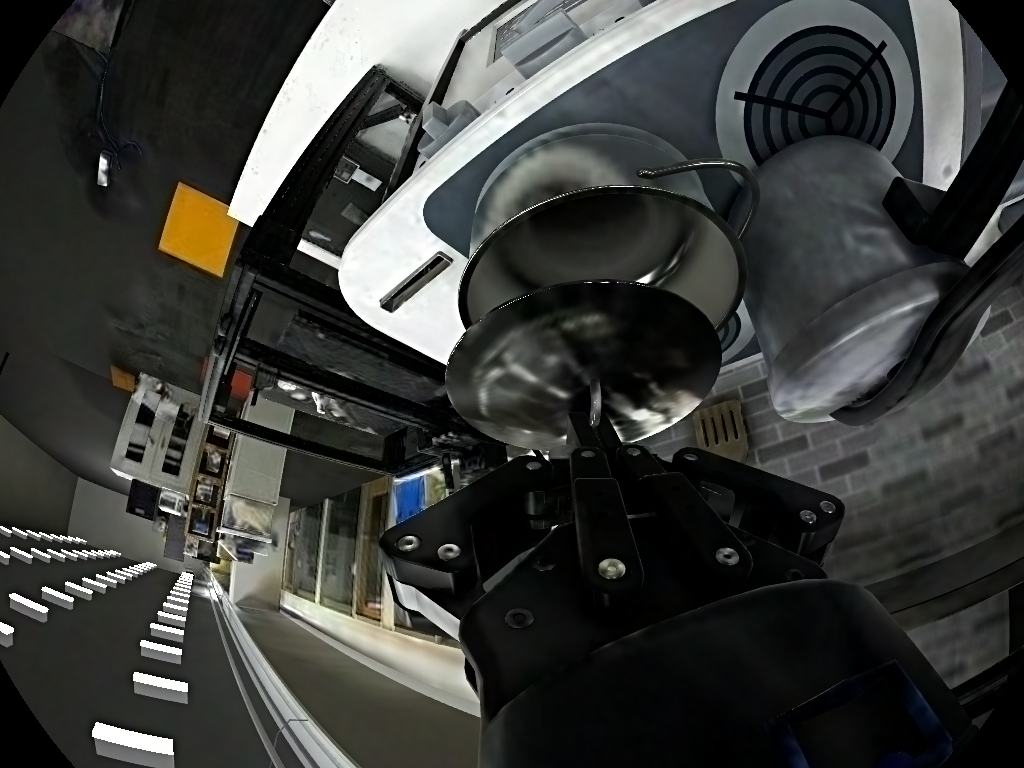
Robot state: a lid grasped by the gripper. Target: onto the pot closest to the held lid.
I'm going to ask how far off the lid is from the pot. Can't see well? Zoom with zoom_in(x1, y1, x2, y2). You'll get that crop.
zoom_in(390, 0, 960, 570)
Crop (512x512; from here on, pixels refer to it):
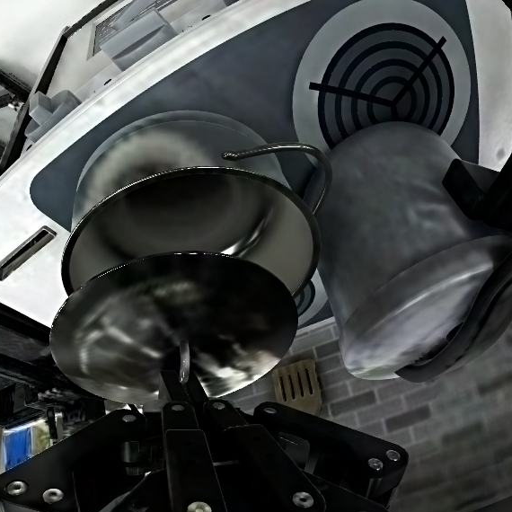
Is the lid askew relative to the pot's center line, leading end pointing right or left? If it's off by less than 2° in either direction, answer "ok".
ok
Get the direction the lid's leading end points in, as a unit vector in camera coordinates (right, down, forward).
[0.00, -0.81, 0.58]
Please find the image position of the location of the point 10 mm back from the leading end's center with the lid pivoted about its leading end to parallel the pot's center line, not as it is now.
[178, 366]
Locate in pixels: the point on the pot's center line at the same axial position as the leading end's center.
[202, 319]
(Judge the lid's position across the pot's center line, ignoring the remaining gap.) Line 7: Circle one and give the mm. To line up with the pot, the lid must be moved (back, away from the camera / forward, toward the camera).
Forward, toward the camera, 22.4 mm
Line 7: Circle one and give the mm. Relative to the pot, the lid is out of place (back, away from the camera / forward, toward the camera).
Back, away from the camera, 22.4 mm
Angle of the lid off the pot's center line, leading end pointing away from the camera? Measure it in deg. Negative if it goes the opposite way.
+7
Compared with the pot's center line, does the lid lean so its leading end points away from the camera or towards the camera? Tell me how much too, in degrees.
7° away
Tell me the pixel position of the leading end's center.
[176, 347]
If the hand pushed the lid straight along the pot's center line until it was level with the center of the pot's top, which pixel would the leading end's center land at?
[171, 309]
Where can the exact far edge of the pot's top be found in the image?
[201, 341]
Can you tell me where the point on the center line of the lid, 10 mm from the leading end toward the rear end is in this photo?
[178, 365]
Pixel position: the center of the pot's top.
[195, 279]
